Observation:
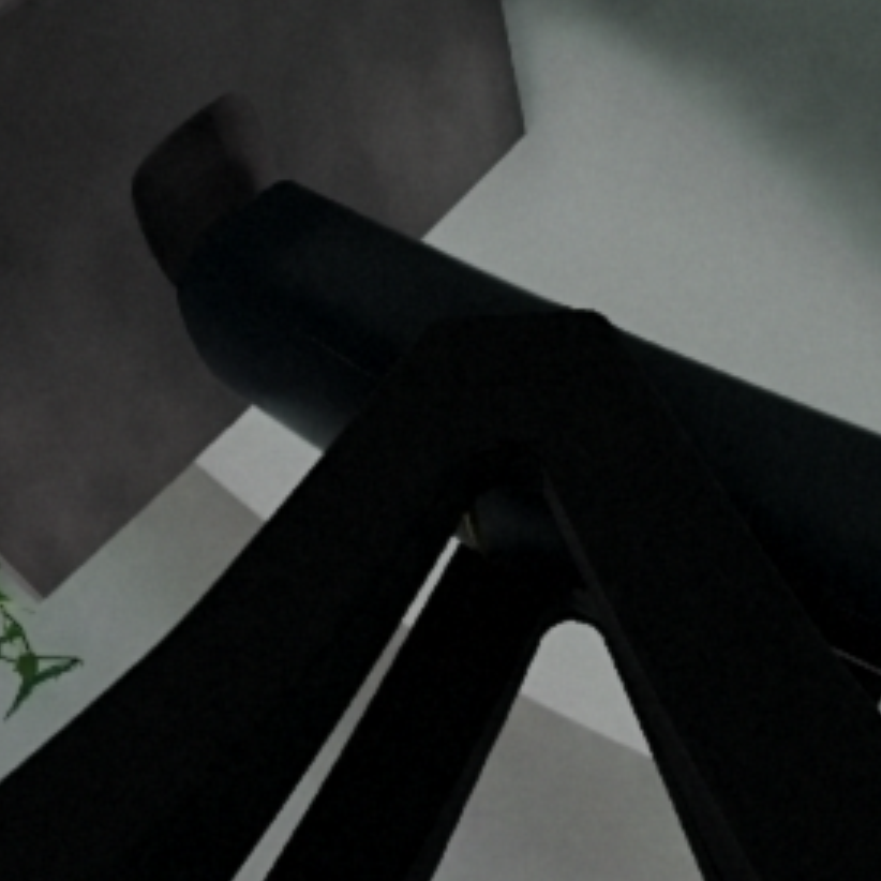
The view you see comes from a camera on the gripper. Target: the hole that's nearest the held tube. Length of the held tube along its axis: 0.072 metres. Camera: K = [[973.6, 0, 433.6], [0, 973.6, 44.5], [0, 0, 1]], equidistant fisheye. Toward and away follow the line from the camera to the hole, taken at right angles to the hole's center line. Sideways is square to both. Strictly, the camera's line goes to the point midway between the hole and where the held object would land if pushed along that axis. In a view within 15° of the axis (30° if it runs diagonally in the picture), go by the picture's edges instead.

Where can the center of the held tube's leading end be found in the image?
(256, 289)
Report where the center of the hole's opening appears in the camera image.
(212, 200)
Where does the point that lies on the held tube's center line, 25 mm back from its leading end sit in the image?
(434, 392)
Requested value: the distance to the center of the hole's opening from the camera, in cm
11.5 cm
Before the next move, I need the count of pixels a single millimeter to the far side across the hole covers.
6.3
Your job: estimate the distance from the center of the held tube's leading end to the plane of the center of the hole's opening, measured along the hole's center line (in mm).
13
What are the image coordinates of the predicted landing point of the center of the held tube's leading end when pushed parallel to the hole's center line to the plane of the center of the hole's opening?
(183, 249)
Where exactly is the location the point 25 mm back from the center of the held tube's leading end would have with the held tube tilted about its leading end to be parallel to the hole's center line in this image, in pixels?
(436, 381)
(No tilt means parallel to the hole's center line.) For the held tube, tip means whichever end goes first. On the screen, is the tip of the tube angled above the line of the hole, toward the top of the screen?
Yes
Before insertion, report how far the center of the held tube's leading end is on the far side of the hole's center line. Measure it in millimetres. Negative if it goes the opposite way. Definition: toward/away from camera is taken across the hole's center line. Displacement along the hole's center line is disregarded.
-1
